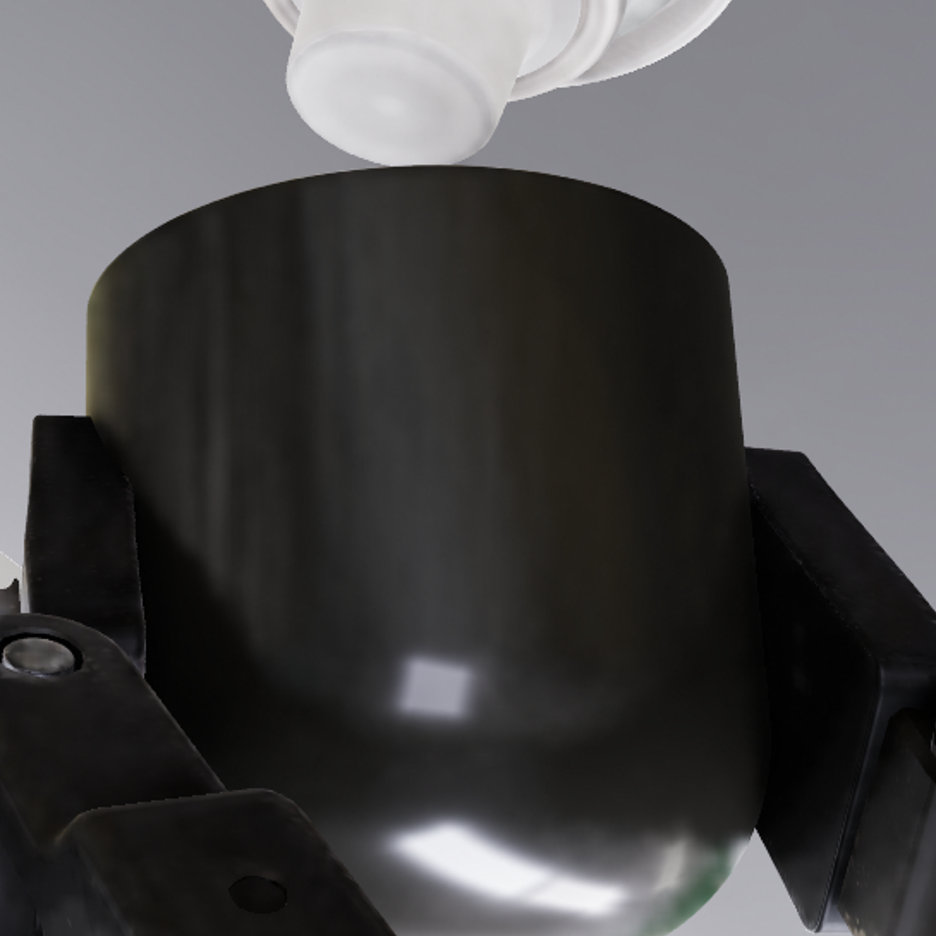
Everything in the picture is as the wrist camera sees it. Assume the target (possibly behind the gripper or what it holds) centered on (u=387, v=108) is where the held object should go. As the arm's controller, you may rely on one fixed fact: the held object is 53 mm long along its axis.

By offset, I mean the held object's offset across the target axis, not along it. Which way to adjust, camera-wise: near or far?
Near.
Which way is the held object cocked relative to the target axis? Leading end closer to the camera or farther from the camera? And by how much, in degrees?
closer, 4°
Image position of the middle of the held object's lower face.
(400, 318)
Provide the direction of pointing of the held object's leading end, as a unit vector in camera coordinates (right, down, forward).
[0.03, -0.92, 0.38]
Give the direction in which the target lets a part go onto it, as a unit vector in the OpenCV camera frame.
[0.32, -0.85, 0.42]
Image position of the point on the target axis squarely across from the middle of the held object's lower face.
(346, 232)
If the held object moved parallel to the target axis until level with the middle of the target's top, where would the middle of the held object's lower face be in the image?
(437, 197)
